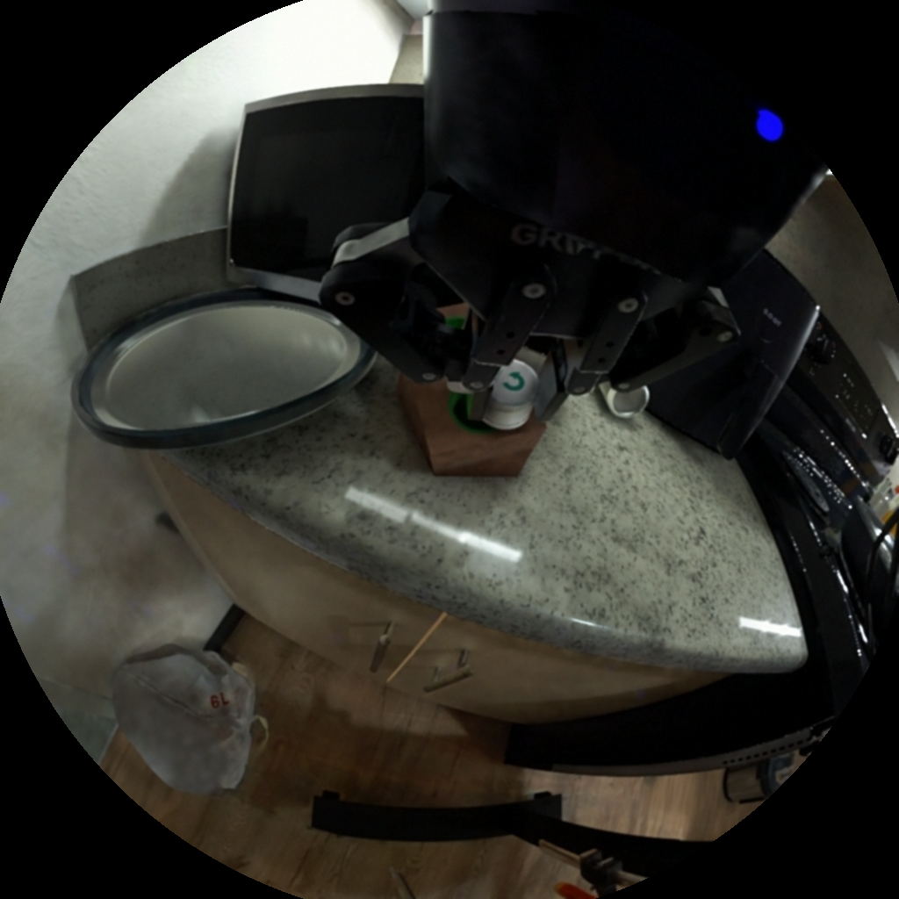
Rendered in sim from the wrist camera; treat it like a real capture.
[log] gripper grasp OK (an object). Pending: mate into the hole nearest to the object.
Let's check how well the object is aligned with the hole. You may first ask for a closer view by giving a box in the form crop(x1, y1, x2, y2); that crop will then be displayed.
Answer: crop(400, 310, 580, 490)
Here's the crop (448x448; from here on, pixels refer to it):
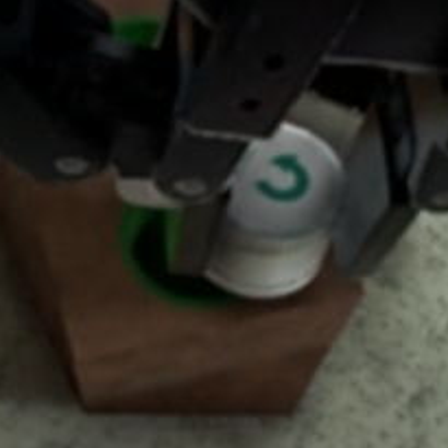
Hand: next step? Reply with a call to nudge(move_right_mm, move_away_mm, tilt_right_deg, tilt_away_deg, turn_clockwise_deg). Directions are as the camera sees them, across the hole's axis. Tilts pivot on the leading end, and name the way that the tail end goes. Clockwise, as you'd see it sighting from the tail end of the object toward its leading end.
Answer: nudge(-12.2, 1.5, -1, -6, 0)
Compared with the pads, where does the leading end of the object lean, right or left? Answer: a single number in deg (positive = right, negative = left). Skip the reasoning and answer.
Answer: 0
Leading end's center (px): (255,237)
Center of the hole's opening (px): (200,235)
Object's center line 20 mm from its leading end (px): (271,183)
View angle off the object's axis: 34°
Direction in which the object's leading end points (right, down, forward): [-0.02, 0.41, 0.91]
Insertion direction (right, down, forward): [0.03, 0.32, 0.95]
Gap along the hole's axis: 7.3 mm
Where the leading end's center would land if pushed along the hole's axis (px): (251,251)
